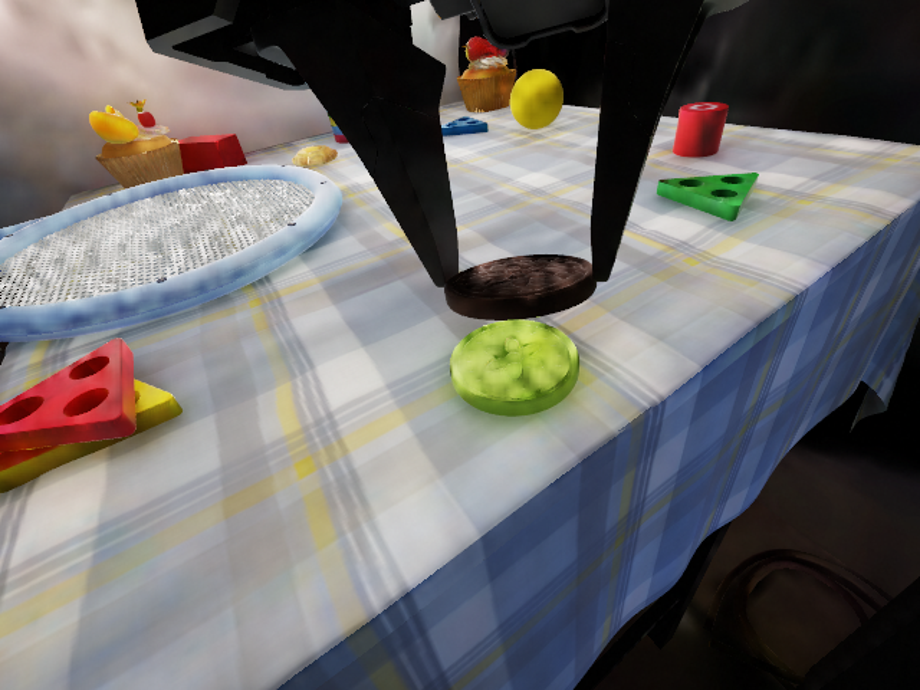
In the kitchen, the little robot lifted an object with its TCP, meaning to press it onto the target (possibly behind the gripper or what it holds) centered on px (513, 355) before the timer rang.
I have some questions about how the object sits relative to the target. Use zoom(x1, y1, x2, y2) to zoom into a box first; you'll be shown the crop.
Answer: zoom(370, 190, 640, 460)
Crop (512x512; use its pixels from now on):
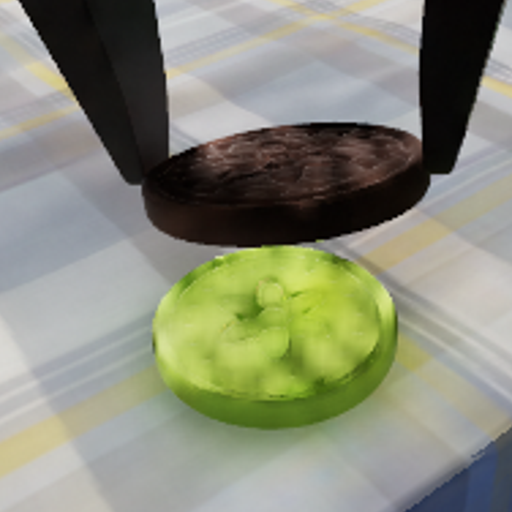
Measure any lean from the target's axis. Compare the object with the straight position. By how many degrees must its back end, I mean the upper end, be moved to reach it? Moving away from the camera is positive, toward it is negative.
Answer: -12.0°
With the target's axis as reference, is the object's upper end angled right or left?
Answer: left
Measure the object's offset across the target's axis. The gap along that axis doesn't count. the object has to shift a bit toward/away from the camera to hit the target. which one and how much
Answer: away, 2.7 mm
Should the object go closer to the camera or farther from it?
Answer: Farther
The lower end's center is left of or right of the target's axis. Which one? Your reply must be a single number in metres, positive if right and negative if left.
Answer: 0.0027
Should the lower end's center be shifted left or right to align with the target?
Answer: left
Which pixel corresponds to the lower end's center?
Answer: [283, 198]
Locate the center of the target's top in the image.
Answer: [272, 314]
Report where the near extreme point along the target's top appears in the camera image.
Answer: [275, 404]
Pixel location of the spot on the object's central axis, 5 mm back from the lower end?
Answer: [279, 167]
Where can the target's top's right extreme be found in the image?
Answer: [399, 309]
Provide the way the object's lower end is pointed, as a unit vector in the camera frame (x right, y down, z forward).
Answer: [0.17, 0.89, 0.43]
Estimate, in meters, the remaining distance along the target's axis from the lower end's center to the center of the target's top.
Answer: 0.0258 m
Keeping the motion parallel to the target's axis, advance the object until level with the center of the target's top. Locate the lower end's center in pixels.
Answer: [287, 323]
